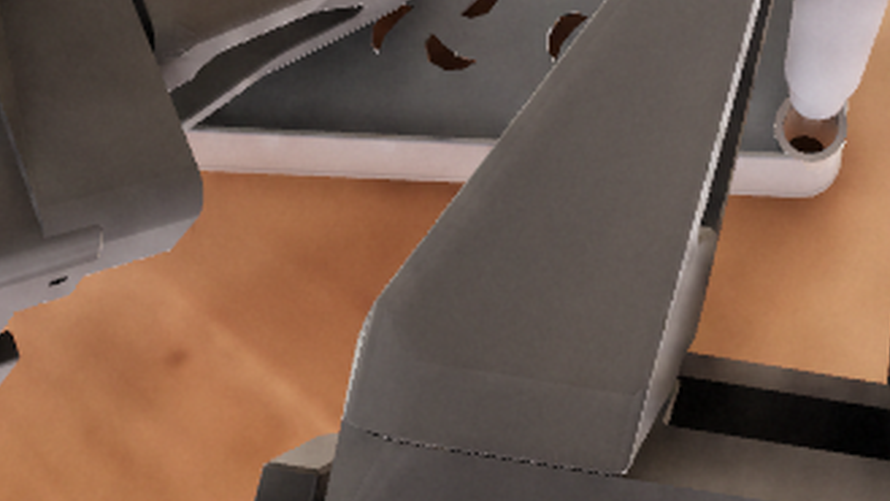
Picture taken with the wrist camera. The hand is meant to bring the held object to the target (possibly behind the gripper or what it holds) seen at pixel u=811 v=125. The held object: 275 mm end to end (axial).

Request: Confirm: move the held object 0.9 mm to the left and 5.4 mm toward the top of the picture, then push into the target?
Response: No. That move goes the wrong way. Swing the held object's top 5° toward the bottom of the picture, pivoting on its bottom. Shift the held object 0.9 mm to the left and 5.4 mm toward the bottom of the picture. Then guide it straight in.
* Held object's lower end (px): (817, 91)
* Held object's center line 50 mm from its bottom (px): (835, 17)
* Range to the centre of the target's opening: 27.5 cm
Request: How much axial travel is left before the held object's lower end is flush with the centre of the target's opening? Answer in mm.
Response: Unclear when looking along the axis: about 0 to 21 mm. A look from the side would settle it.
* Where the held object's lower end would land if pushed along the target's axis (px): (815, 101)
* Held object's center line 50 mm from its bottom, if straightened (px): (828, 39)
